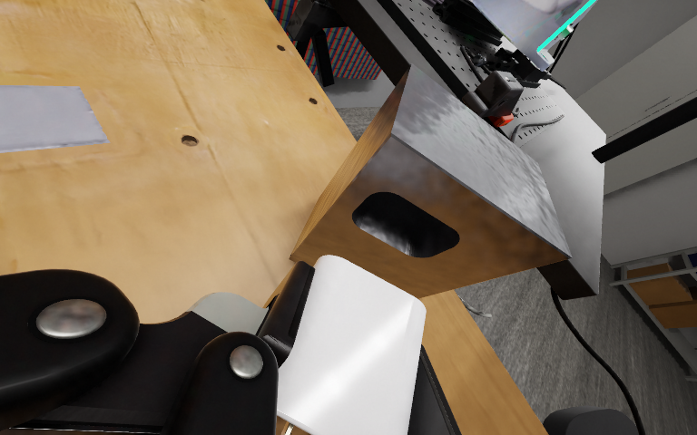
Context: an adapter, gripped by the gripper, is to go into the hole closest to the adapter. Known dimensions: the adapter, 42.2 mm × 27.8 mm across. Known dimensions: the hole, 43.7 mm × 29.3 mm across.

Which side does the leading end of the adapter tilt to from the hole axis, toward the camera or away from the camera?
away

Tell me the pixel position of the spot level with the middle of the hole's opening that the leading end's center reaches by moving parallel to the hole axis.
[379, 230]

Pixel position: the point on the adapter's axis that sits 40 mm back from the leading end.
[315, 426]

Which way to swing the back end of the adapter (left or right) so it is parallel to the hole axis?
right

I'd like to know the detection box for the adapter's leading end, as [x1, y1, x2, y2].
[312, 254, 425, 323]

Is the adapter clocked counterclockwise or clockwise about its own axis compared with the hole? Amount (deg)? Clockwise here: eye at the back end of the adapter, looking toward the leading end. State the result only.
counterclockwise, 11°

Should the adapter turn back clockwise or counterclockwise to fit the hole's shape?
clockwise

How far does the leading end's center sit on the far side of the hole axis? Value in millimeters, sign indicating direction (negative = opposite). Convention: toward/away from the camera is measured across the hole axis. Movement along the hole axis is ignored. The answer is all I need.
4.2

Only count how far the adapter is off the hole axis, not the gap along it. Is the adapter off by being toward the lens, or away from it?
Away from the lens, 4.2 mm.

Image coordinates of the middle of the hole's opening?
[403, 229]

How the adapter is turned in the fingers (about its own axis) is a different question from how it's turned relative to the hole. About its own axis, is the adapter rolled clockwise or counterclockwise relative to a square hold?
counterclockwise

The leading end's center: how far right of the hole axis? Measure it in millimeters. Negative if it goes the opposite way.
-9.9

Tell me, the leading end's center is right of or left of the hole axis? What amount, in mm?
left, 9.9 mm

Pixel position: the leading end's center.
[365, 292]
